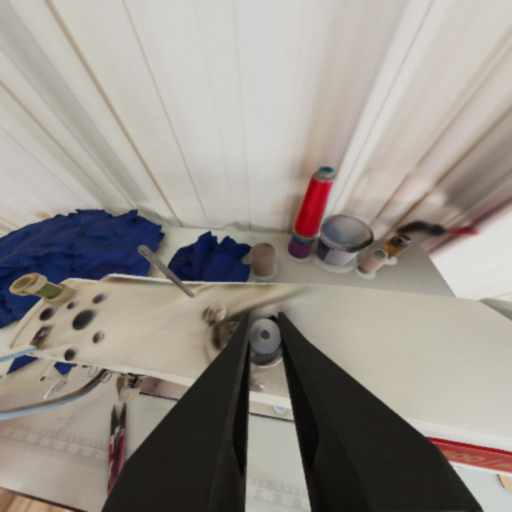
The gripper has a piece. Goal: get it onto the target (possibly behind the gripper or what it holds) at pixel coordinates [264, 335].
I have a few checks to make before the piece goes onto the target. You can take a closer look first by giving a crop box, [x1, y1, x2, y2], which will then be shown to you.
[200, 300, 300, 400]
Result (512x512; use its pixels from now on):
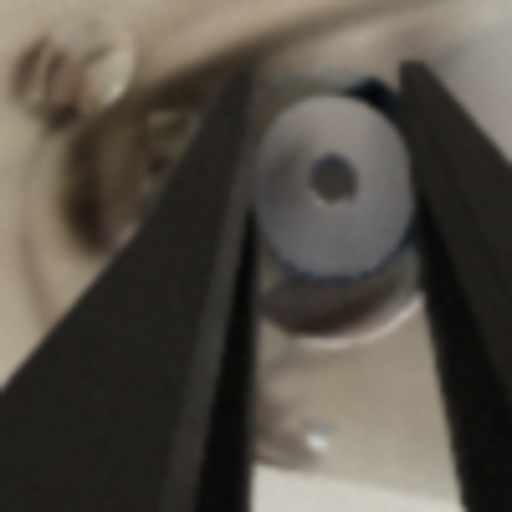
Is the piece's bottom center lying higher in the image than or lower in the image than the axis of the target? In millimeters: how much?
2 mm lower
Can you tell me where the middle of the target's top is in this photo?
(330, 180)
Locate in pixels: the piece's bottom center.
(332, 192)
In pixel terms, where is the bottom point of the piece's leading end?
(334, 284)
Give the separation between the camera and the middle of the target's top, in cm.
12.1 cm
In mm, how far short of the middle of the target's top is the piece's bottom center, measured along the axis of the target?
Can't tell exactly from nearly end-on: probably 0 to 8 mm. A side view would settle it.
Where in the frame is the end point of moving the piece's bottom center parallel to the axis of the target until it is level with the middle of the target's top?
(331, 193)
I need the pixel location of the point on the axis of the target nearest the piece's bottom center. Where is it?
(330, 179)
